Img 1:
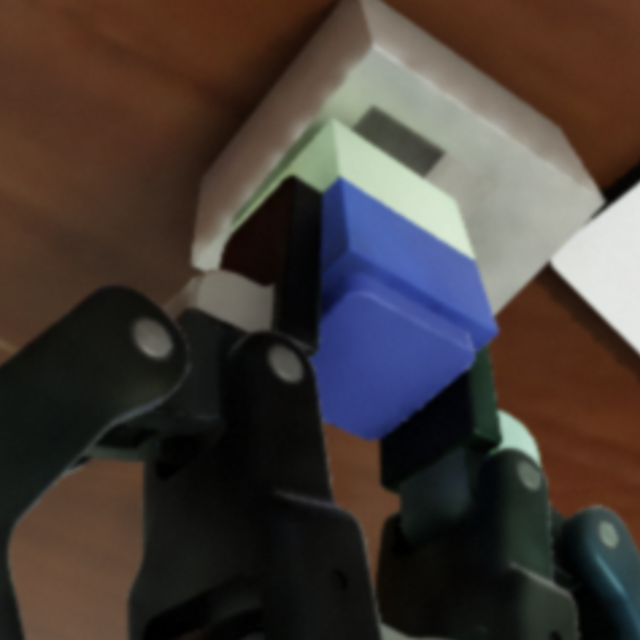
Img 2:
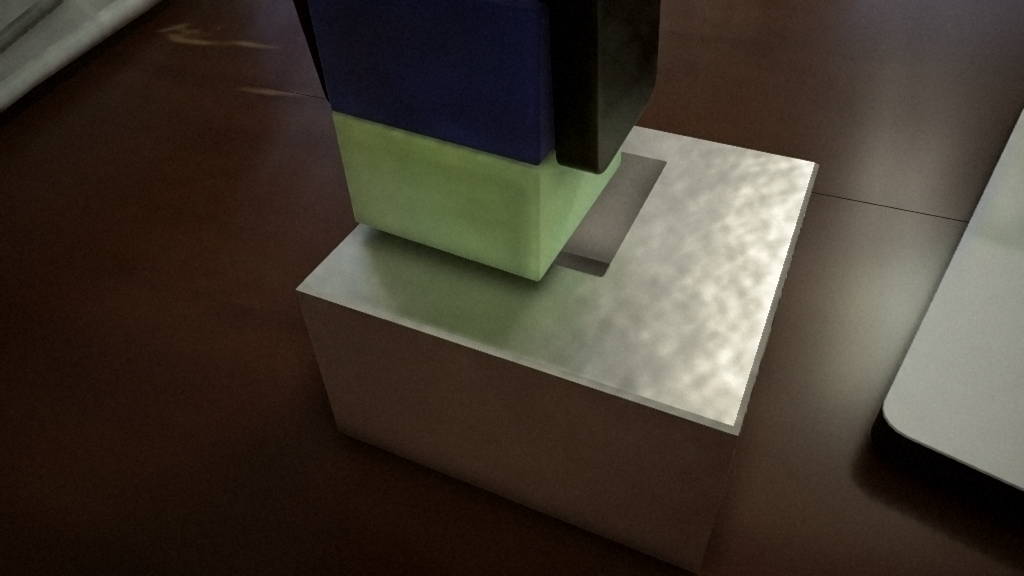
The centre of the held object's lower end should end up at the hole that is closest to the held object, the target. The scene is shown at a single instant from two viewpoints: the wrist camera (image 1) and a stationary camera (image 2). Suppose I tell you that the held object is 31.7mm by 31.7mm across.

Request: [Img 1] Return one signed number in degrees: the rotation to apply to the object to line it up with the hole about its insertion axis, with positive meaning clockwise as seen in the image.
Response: -2

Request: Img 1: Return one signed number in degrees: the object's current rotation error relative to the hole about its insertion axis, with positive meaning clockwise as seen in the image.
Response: 2

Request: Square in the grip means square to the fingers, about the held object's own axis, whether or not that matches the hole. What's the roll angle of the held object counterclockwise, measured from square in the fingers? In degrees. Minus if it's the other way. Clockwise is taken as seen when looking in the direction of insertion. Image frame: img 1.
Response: 0

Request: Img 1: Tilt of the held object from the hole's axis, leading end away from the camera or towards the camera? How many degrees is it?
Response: 1° towards
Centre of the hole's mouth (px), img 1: (386, 204)
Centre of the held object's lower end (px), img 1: (344, 214)
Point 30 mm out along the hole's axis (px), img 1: (407, 300)
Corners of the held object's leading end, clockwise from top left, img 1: (332, 116), (455, 199), (354, 297), (232, 227)
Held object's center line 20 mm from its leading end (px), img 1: (352, 278)
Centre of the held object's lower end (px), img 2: (492, 193)
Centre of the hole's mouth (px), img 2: (543, 191)
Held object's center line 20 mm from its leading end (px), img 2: (486, 80)
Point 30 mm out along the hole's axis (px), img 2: (542, 12)
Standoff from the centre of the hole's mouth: 1.7 mm
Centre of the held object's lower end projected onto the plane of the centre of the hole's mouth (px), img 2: (493, 201)
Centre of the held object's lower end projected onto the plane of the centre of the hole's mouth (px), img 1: (343, 209)

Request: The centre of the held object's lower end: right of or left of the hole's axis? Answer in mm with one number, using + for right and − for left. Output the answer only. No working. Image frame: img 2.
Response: -8.3

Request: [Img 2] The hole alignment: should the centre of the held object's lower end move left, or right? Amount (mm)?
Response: 8.3 mm right
